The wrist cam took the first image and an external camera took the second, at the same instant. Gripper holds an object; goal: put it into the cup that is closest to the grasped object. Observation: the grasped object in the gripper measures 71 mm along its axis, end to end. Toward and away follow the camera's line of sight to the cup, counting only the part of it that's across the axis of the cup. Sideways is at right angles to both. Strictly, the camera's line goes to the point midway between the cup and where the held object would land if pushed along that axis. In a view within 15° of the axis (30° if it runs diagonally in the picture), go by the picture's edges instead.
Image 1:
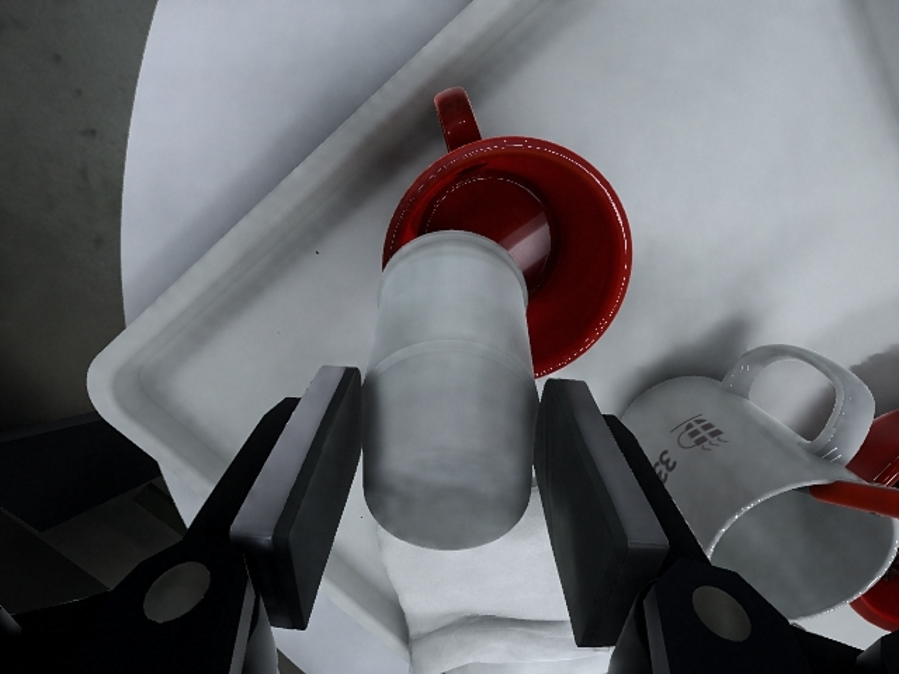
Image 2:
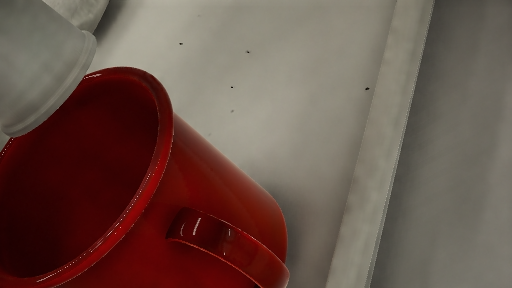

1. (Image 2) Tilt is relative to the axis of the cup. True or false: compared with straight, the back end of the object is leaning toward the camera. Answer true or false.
false
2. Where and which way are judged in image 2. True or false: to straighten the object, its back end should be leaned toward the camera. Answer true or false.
true
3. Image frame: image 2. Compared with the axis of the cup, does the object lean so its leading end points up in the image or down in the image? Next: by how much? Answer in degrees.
down, 2°
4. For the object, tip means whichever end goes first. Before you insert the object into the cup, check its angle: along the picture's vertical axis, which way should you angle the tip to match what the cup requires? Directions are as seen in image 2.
Up
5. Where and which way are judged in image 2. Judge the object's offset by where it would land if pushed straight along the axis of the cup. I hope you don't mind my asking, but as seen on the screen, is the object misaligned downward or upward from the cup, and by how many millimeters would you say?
Upward, 20.5 mm
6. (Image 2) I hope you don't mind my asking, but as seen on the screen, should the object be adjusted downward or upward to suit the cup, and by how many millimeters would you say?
Downward, 20.5 mm
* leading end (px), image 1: (452, 301)
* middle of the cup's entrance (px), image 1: (507, 275)
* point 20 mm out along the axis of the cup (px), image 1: (515, 286)
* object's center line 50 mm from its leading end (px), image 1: (448, 420)
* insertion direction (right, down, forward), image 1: [0.01, -0.34, 0.94]
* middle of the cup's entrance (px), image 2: (66, 173)
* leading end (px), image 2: (51, 86)
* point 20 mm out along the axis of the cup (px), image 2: (28, 144)
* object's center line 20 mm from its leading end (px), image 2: (8, 49)
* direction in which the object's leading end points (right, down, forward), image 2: [0.68, 0.62, 0.40]
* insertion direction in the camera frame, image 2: [0.59, 0.52, 0.61]
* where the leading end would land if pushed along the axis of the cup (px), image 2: (100, 126)
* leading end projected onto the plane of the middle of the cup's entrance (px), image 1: (452, 283)
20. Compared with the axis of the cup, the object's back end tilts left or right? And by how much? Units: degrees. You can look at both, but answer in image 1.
left, 1°
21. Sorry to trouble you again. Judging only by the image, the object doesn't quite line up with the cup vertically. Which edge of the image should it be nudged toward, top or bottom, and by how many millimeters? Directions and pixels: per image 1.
Top, 3.2 mm
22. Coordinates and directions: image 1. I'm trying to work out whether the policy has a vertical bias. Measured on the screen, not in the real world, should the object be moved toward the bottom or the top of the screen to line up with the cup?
Top
